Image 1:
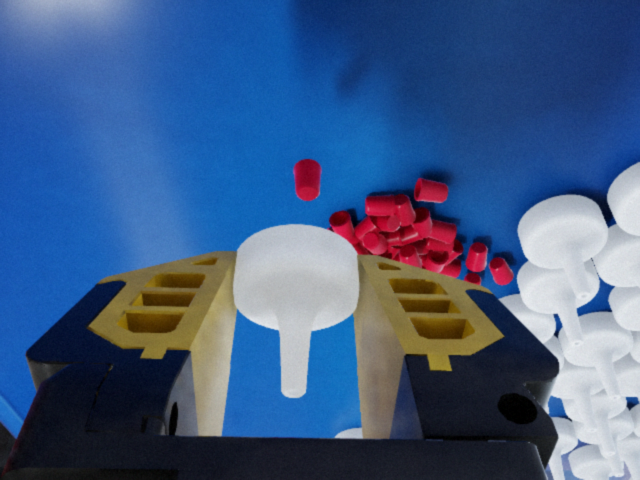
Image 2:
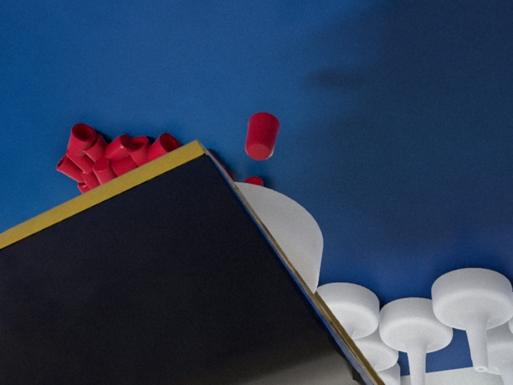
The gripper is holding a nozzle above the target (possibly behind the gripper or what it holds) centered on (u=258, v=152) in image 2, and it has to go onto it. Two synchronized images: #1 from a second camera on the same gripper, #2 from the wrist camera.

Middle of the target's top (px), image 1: [307, 194]
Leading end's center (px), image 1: [297, 264]
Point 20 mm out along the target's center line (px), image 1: [308, 246]
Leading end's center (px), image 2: [246, 234]
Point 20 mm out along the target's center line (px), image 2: [246, 213]
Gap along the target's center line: 29 mm
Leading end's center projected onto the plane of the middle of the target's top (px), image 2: [264, 140]
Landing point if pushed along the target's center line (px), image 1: [297, 185]

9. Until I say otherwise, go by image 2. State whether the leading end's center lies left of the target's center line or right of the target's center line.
Right

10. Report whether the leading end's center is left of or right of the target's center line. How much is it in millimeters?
Right, 1 mm

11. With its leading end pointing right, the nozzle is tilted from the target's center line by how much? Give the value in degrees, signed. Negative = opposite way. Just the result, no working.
+2.6

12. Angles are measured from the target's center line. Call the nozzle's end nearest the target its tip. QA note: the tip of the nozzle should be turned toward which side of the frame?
Left

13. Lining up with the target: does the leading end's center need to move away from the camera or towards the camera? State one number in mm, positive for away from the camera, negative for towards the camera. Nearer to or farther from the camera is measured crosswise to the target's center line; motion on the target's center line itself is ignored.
+4

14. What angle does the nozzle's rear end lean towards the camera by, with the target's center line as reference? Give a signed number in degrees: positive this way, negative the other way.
-0.8
